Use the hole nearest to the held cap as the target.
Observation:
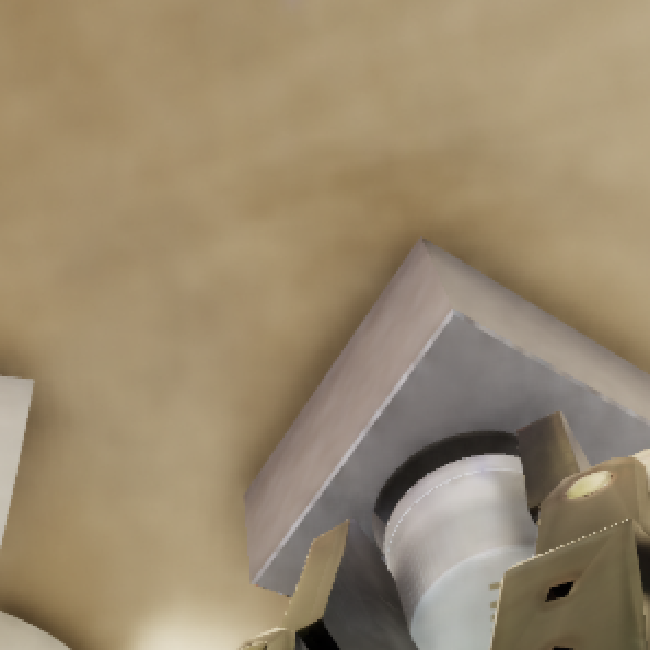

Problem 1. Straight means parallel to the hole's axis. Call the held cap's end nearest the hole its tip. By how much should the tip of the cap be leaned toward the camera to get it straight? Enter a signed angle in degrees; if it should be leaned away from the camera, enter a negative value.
3°

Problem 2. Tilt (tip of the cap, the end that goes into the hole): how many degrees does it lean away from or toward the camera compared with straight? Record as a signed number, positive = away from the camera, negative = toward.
3°

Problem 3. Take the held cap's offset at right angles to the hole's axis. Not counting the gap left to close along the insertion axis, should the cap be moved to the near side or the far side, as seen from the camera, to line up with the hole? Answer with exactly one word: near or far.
near

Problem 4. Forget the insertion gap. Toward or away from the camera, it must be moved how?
Toward the camera

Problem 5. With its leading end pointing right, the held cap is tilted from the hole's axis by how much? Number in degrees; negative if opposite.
0
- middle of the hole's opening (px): (467, 510)
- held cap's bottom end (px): (477, 534)
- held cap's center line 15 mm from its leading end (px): (497, 592)
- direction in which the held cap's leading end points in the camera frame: [-0.15, -0.61, 0.78]
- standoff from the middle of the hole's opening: 5.2 mm
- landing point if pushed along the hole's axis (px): (470, 514)
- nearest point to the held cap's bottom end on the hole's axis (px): (474, 530)
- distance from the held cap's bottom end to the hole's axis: 1.1 mm
